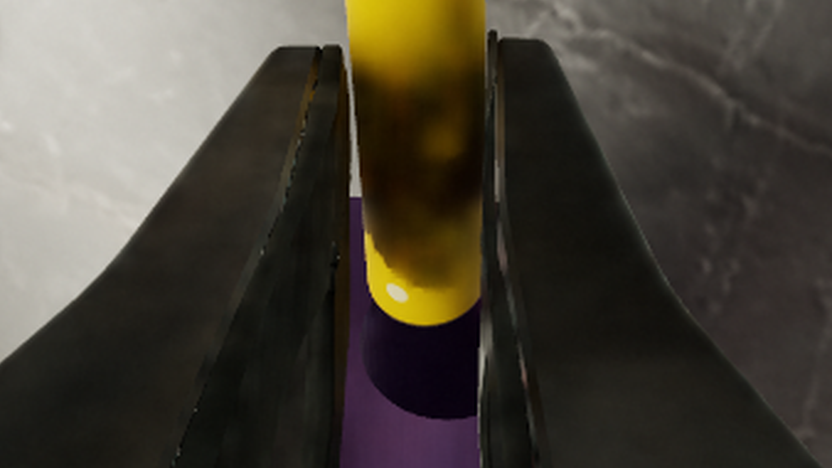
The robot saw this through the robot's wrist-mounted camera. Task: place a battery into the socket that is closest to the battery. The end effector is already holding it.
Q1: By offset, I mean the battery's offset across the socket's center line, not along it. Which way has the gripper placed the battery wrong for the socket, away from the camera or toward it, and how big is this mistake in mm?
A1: Away from the camera, 3.6 mm.
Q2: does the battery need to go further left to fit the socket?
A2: no
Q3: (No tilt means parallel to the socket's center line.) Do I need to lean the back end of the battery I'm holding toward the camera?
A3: Yes.
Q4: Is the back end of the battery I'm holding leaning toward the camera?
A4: No.
